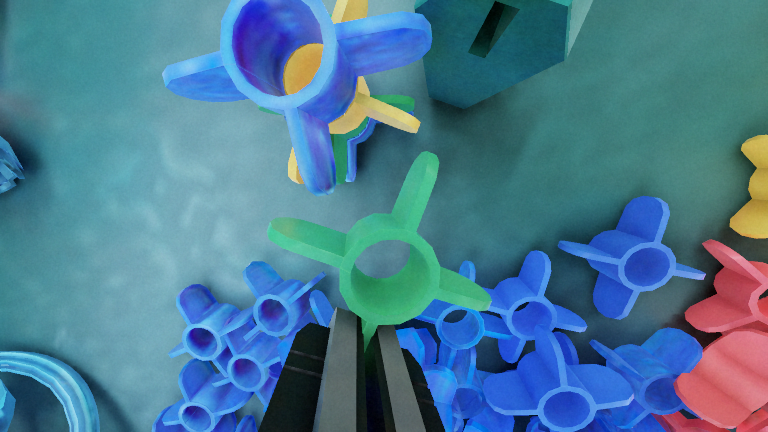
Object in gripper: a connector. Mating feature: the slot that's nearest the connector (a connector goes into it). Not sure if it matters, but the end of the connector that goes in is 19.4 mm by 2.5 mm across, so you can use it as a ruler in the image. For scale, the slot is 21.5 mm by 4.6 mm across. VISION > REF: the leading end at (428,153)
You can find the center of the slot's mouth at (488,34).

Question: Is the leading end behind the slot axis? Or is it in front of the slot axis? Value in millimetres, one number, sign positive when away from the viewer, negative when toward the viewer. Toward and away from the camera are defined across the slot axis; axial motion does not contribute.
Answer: -2
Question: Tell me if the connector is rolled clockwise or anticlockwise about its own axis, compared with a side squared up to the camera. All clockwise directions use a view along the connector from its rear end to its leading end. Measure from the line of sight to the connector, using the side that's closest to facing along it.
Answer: clockwise
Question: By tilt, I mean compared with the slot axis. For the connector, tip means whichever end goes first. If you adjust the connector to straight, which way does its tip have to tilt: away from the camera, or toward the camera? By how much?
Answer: Toward the camera, 5 degrees
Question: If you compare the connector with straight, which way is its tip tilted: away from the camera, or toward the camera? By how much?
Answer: Away from the camera, 5 degrees
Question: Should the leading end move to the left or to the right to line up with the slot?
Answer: right
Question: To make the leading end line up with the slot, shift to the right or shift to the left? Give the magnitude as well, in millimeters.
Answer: right, 3 mm
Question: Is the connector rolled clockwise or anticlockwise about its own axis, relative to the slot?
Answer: clockwise
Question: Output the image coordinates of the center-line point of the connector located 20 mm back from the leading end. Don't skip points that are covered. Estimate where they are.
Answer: (397,231)
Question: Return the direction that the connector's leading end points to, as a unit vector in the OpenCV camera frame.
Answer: [0.36, -0.92, -0.12]
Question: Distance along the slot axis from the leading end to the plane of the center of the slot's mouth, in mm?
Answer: 28 mm
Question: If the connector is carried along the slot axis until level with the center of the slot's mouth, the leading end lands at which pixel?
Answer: (476,25)
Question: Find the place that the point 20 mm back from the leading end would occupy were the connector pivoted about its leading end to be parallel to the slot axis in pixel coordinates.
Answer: (399,231)
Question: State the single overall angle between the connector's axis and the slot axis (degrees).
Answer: 6 degrees
